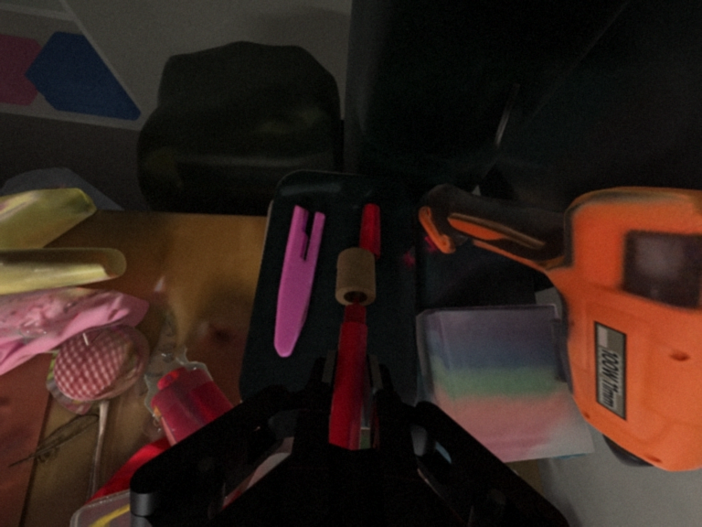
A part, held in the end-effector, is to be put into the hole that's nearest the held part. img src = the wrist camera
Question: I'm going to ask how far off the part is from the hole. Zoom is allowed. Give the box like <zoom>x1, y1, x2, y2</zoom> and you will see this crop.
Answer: <zoom>290, 260, 400, 370</zoom>
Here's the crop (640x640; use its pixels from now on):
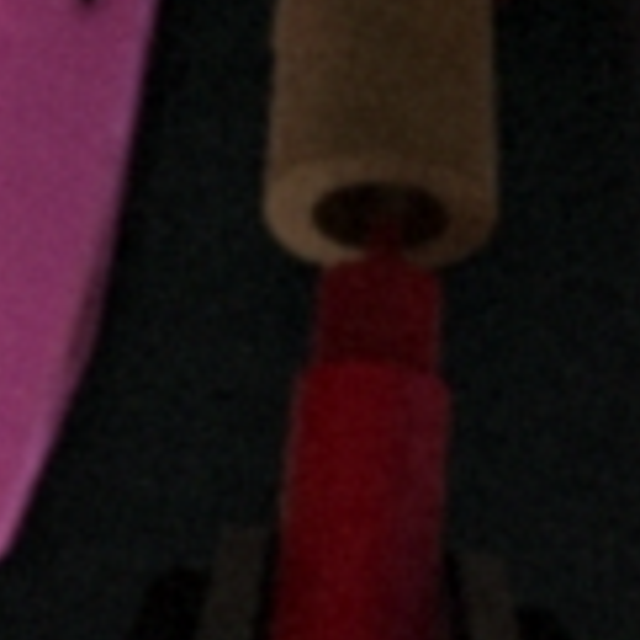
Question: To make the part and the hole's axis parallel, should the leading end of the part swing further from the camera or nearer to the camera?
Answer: further
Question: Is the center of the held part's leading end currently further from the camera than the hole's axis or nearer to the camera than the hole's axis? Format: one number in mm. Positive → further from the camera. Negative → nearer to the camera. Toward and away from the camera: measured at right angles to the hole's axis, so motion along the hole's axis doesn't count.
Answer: -1.7
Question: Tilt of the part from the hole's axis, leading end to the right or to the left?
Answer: right
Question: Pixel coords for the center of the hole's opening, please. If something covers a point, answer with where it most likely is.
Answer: (380, 218)
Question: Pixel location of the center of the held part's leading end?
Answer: (386, 218)
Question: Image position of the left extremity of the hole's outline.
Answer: (309, 217)
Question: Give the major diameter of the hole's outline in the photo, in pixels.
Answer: 140 px
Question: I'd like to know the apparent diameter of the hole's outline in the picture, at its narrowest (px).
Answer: 71 px
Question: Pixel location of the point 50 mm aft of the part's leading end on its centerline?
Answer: (350, 629)
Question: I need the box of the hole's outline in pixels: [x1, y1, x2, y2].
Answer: [310, 181, 450, 253]
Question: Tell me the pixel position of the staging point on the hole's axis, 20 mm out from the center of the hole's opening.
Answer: (376, 362)
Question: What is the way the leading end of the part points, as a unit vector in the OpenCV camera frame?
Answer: [0.09, -0.84, 0.54]
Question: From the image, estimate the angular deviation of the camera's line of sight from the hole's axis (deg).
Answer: 60°
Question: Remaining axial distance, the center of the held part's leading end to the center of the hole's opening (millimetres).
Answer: 0.9 mm
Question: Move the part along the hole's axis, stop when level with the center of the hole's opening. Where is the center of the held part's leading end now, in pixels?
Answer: (386, 212)
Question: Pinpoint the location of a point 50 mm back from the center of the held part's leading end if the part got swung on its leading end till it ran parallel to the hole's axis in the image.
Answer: (378, 621)
